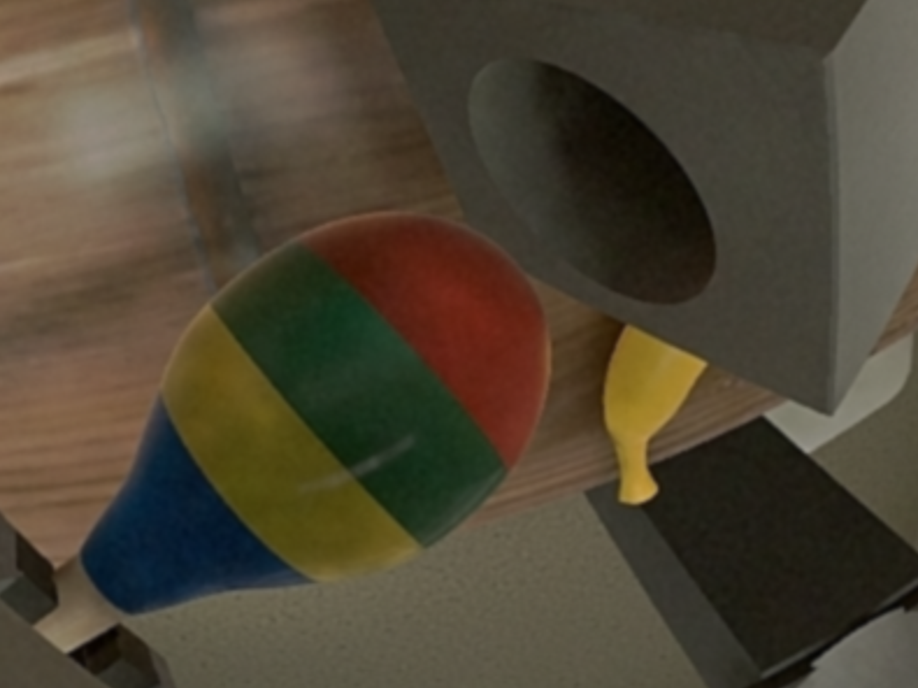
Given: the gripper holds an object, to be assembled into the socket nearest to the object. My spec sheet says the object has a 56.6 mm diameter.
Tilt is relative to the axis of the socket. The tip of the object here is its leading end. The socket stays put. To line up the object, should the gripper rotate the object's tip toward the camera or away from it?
Rotate the tip 4.6° away from the camera.
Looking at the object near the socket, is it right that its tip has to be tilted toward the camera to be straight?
No
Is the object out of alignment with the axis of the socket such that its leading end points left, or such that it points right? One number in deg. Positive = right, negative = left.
+1.1
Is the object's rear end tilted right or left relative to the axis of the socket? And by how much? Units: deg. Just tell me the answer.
1.1° left
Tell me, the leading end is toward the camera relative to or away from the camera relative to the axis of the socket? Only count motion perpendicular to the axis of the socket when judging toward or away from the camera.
away
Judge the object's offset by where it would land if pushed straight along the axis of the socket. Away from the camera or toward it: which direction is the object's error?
Away from the camera.
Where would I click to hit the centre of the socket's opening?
(582, 190)
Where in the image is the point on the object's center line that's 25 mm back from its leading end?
(404, 353)
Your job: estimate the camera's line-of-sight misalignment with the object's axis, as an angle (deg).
73.6
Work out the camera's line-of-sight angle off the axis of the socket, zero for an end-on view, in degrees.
61.4
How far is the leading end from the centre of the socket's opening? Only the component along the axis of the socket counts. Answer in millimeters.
19 mm
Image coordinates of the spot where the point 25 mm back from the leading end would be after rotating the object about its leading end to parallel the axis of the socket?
(408, 354)
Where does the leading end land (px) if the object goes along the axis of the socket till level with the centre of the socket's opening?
(575, 196)
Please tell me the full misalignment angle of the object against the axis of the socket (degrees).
4.7
